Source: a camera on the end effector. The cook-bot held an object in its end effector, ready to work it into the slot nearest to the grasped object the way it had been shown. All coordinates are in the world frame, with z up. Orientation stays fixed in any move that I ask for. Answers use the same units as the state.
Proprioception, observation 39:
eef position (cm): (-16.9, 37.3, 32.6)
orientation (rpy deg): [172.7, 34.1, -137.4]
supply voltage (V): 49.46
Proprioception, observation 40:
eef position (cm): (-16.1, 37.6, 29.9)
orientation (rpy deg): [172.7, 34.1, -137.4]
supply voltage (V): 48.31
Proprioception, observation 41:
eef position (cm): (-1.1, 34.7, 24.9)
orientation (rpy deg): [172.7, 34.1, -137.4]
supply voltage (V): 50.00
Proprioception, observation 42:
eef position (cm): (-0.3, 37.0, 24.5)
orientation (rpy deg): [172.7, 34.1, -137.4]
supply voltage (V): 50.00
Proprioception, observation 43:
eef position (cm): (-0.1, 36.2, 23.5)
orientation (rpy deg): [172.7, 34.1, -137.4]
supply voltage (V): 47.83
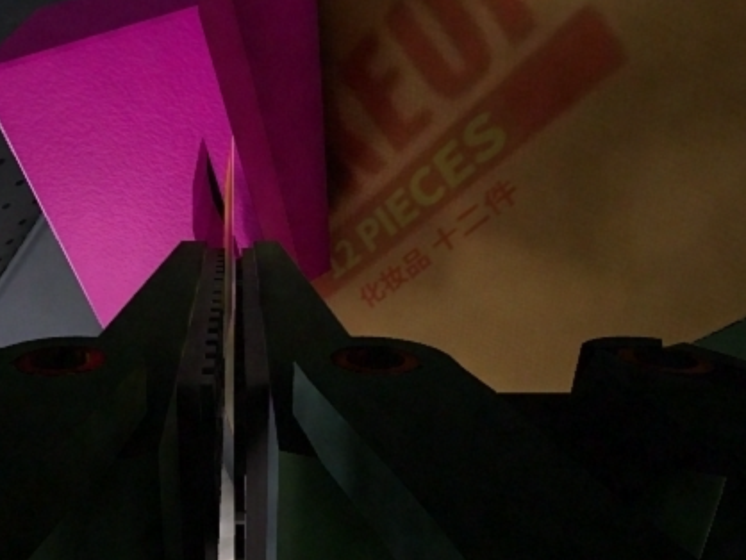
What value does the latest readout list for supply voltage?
47.83 V
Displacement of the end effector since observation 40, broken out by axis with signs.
(16.0, -1.4, -6.4)
